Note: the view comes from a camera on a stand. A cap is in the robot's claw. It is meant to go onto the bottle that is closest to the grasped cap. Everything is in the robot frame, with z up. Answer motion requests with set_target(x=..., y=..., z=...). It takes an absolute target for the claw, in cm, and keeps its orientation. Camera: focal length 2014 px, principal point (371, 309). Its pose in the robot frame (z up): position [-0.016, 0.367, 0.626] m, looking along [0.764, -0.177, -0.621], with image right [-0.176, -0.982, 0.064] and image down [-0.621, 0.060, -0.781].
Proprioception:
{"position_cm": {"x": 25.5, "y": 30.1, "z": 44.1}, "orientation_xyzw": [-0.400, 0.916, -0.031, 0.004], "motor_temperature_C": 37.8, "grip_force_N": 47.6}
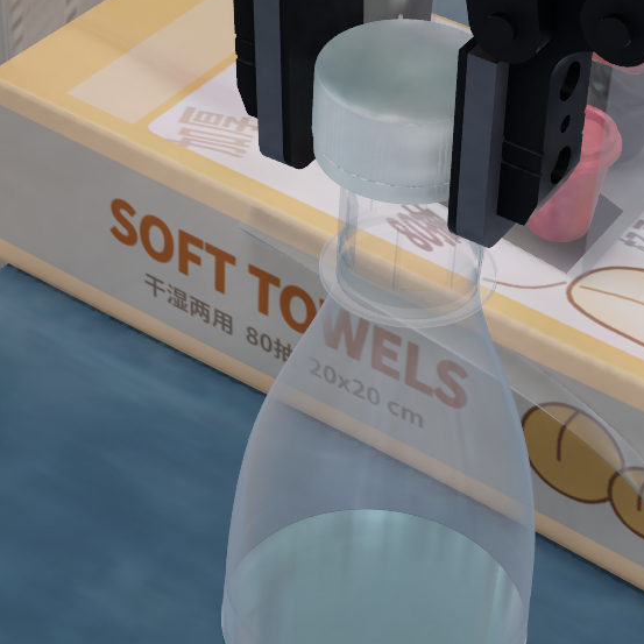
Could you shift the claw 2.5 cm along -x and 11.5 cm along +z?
set_target(x=23.0, y=30.1, z=55.6)
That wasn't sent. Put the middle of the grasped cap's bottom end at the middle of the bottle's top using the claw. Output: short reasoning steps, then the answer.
Now at {"x": 25.5, "y": 30.1, "z": 44.1}
Move by {"x": 0.0, "y": -0.2, "z": -0.7}
x: 25.5 + 0.0 = 25.5
y: 30.1 - 0.2 = 29.9
z: 44.1 - 0.7 = 43.4
Answer: set_target(x=25.5, y=29.9, z=43.4)
